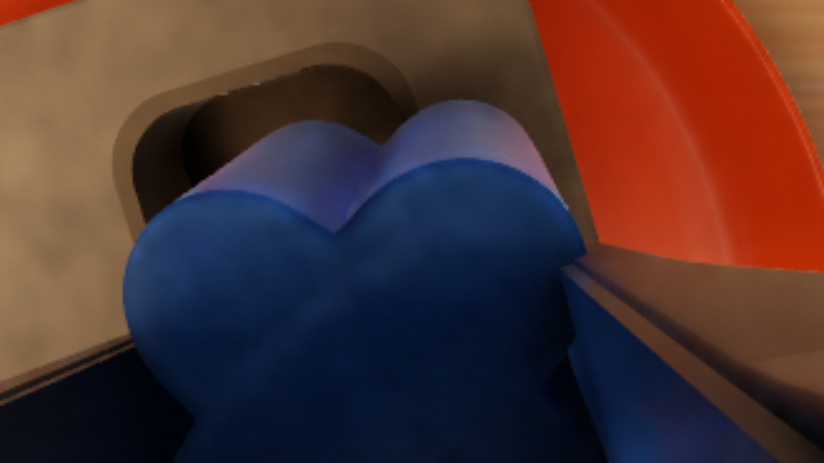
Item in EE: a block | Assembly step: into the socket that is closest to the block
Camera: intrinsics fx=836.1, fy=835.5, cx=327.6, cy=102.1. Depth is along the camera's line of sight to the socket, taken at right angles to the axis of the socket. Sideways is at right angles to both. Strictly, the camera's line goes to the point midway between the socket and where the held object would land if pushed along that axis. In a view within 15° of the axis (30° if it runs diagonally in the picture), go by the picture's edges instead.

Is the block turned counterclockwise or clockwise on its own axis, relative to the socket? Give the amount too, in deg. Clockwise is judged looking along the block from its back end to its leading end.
9° clockwise
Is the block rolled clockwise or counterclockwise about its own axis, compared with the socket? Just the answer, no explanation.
Clockwise
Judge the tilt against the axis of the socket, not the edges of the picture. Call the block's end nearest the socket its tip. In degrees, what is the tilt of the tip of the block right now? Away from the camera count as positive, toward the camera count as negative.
-2°
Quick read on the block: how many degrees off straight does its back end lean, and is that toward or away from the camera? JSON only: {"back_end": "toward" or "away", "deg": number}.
{"back_end": "away", "deg": 2}
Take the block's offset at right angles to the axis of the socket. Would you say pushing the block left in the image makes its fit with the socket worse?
No
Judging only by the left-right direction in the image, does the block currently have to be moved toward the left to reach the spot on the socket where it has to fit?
Yes
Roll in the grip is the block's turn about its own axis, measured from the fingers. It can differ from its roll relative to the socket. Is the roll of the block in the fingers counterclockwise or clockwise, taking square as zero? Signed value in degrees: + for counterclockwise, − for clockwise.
-6
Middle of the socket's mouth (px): (284, 221)
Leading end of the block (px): (397, 254)
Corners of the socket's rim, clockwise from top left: (114, 126), (378, 45), (461, 322), (196, 387)
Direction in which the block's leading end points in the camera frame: [0.15, -0.11, 0.98]
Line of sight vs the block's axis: 17°
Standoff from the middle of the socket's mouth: 5.4 mm
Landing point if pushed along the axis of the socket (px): (400, 243)
